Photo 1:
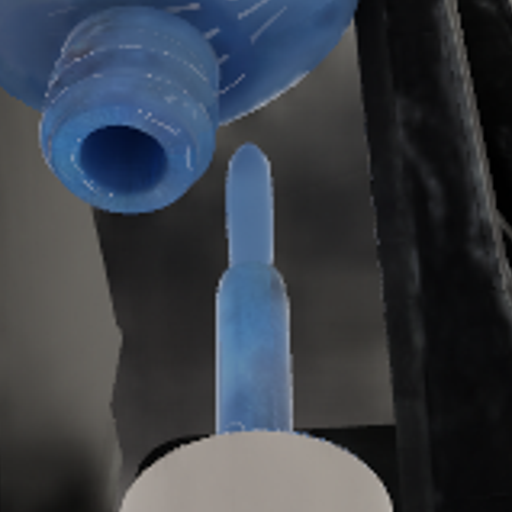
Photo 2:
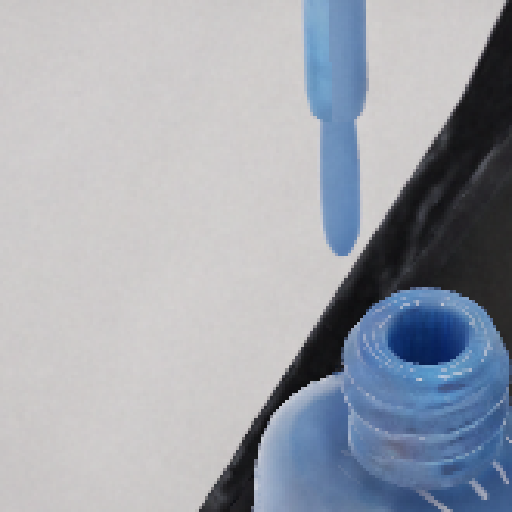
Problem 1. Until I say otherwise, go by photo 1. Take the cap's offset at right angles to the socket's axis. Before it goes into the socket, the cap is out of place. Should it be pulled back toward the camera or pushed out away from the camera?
Pushed out

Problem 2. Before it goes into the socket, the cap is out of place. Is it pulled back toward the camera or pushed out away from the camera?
Pulled back

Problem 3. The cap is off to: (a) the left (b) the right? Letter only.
b

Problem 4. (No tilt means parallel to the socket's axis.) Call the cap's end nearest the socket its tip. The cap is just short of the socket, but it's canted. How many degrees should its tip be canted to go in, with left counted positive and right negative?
-5°
